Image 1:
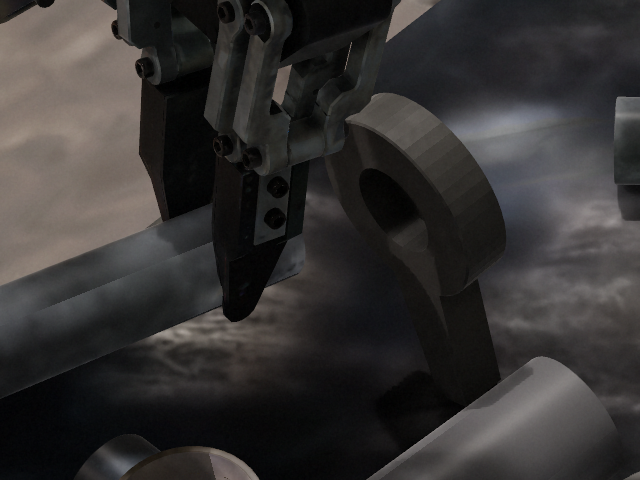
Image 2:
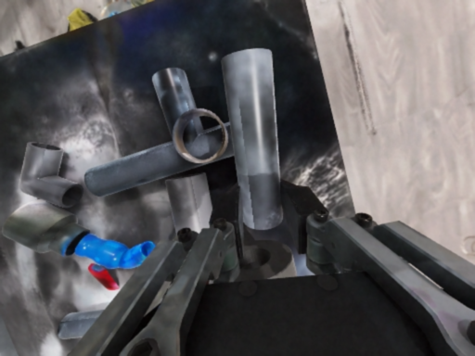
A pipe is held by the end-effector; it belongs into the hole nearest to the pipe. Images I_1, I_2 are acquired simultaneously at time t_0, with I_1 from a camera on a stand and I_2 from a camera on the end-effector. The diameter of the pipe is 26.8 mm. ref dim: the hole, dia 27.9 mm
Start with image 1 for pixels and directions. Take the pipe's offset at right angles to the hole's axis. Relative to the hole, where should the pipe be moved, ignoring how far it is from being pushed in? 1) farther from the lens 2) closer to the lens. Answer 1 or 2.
2
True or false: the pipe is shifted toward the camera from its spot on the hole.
False
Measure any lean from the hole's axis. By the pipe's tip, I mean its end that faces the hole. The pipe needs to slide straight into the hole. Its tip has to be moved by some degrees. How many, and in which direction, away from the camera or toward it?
6 degrees, toward the camera.
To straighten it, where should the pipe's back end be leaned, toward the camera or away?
It should be leaned away from the camera.
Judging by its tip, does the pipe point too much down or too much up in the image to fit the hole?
down
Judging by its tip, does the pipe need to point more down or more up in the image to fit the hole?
up
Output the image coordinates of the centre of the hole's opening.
(393, 210)
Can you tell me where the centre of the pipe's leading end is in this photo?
(278, 229)
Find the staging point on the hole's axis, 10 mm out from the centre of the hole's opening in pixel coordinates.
(367, 230)
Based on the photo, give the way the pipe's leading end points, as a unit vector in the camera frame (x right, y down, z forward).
[0.82, -0.34, 0.47]
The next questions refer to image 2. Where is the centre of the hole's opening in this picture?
(252, 258)
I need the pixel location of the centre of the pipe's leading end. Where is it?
(262, 218)
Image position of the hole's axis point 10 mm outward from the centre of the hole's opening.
(249, 245)
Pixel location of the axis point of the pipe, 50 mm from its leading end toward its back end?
(255, 147)
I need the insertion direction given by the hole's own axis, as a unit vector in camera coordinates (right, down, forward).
[0.23, 0.97, 0.10]
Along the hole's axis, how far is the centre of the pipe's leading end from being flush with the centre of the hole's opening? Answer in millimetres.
29 mm
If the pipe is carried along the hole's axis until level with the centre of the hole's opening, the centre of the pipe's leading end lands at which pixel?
(272, 258)
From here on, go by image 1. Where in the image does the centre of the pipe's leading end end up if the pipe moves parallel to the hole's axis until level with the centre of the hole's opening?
(356, 171)
